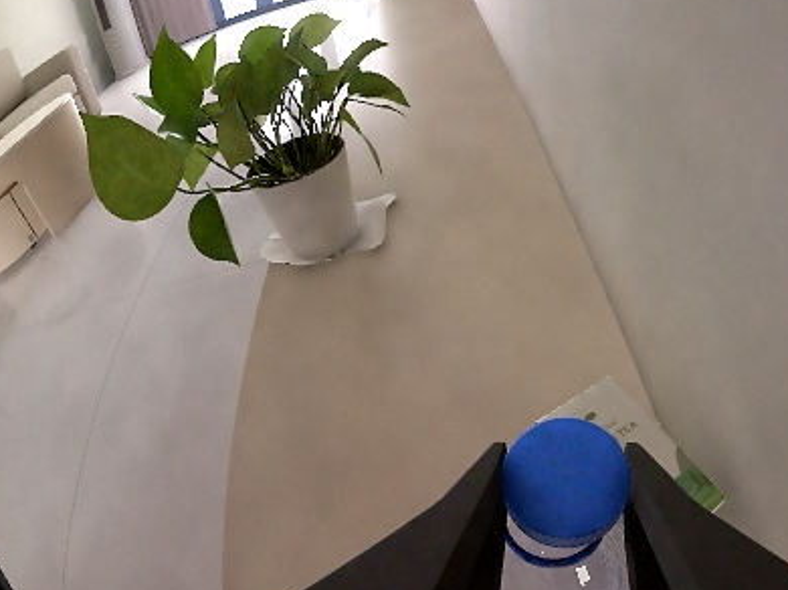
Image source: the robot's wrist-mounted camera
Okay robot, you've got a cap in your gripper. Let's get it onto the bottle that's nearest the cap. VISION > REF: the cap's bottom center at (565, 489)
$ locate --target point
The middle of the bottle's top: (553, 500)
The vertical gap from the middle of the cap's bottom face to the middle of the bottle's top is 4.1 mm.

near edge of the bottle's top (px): (552, 550)
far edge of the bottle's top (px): (553, 454)
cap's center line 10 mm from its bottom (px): (566, 477)
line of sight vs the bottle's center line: 17.9 deg
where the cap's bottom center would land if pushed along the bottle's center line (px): (565, 494)

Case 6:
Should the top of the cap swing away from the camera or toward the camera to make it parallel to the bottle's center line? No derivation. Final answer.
away

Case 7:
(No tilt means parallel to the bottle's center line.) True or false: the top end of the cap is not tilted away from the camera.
True

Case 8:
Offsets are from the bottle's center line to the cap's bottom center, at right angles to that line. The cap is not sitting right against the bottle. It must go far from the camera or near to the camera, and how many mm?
Near to the camera, by 1.8 mm.

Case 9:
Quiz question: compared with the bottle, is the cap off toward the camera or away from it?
Away from it
